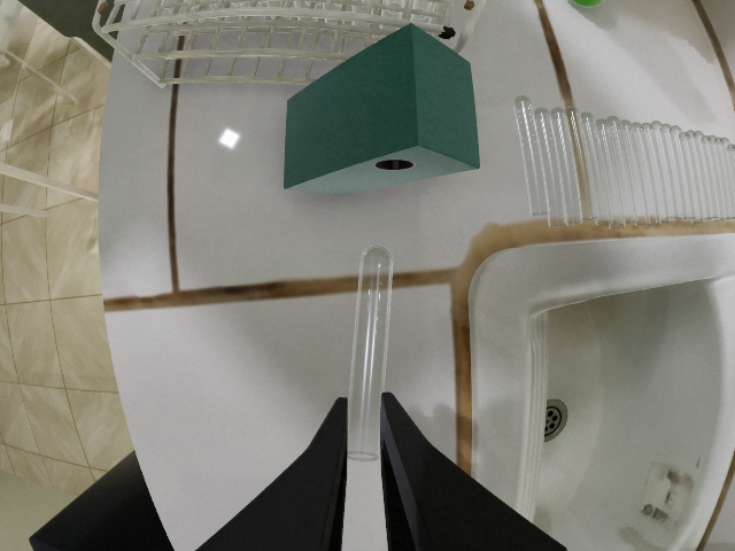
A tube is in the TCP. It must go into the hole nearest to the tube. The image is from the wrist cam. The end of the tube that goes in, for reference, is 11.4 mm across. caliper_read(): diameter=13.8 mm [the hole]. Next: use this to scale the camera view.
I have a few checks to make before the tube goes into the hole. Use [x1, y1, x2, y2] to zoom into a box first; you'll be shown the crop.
[250, 30, 550, 330]
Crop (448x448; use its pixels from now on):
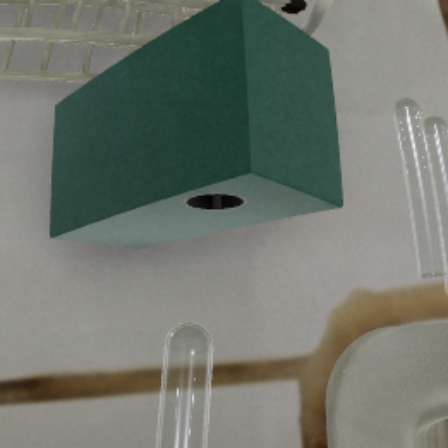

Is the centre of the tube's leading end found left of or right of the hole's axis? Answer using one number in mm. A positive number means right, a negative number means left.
-6.2

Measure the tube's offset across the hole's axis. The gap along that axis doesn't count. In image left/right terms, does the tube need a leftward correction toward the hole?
No

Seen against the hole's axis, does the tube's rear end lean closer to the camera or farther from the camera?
closer

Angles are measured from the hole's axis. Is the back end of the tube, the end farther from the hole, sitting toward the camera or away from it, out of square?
Toward the camera

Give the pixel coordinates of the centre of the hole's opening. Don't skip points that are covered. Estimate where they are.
(215,202)

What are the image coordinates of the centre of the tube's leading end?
(190,323)

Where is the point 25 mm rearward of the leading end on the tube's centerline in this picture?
(182,428)

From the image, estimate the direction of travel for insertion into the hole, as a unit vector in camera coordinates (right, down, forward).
[-0.01, -1.00, -0.03]

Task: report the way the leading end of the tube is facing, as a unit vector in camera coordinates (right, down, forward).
[0.08, -0.96, 0.28]

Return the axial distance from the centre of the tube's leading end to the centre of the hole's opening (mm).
29.1 mm

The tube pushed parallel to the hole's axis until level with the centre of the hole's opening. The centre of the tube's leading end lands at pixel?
(189,204)

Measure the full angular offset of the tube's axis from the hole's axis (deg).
19°
